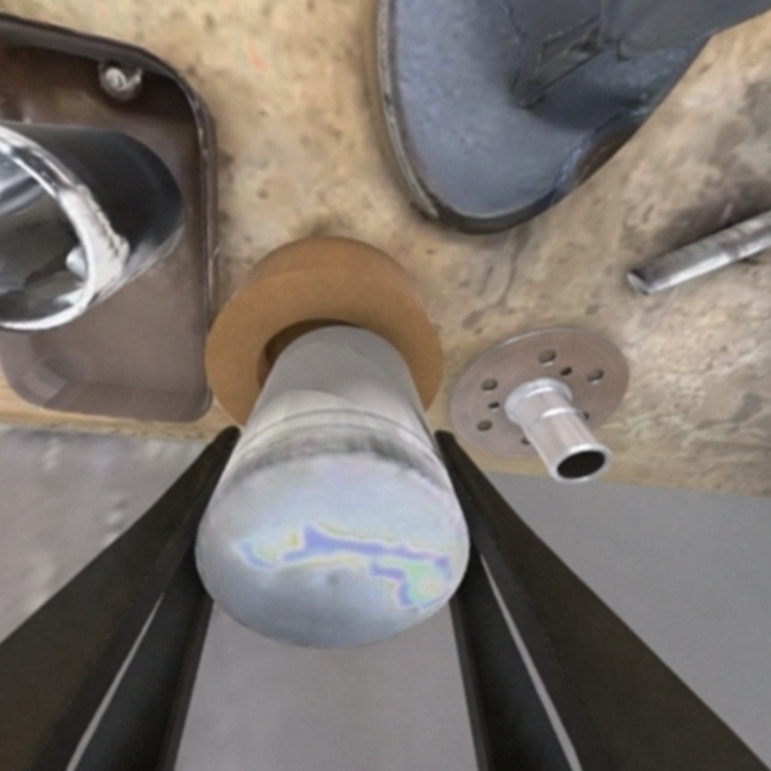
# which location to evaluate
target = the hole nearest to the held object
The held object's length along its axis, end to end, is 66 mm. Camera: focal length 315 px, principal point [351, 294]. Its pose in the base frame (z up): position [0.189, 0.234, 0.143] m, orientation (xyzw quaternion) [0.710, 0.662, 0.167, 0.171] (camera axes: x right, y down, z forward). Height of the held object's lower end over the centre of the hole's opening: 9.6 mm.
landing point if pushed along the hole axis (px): [341, 377]

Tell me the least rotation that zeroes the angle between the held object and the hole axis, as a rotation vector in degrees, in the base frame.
[1, 10, 0]
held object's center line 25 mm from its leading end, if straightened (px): [339, 450]

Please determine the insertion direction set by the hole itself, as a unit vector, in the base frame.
[0.00, 0.00, -1.00]

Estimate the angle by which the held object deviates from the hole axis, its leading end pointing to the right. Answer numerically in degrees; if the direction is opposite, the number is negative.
0

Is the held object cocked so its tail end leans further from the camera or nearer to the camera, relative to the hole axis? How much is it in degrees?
10° nearer

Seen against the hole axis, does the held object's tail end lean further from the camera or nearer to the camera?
nearer

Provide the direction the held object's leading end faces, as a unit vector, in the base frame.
[0.18, -0.03, -0.98]
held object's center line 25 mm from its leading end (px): [339, 440]
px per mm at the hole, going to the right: 2.3
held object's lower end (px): [340, 394]

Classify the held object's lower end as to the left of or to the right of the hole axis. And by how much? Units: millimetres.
6.7 mm right
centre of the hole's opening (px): [325, 378]
